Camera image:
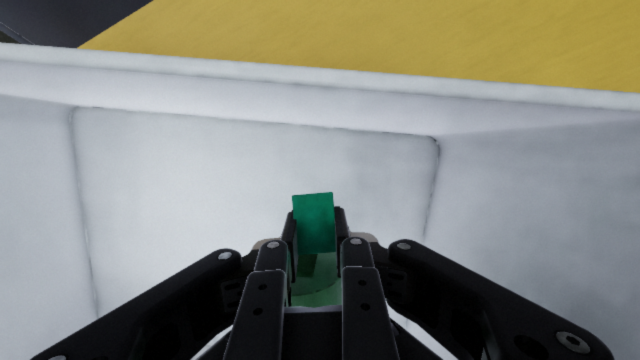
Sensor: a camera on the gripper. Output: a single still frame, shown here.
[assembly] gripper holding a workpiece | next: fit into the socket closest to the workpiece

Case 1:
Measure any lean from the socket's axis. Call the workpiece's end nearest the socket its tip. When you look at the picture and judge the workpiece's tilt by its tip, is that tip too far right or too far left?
The tip is too far right.
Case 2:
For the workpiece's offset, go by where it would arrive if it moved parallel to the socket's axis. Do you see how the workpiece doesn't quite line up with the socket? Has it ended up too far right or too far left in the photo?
It's ended up too far right.
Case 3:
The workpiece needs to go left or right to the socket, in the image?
Left
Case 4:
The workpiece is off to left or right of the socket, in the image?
Right
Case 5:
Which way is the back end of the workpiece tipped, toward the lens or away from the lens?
Away from the lens
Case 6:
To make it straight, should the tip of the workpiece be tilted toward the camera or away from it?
The tip should be tilted 16.5° away from the camera.
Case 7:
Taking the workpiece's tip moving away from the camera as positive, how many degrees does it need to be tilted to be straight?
16.5°
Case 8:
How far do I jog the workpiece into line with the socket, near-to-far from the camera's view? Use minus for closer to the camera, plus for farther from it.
+5.3 mm
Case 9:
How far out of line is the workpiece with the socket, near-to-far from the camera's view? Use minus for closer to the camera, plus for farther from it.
-5.3 mm
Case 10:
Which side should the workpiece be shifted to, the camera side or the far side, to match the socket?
The far side, 5.3 mm.
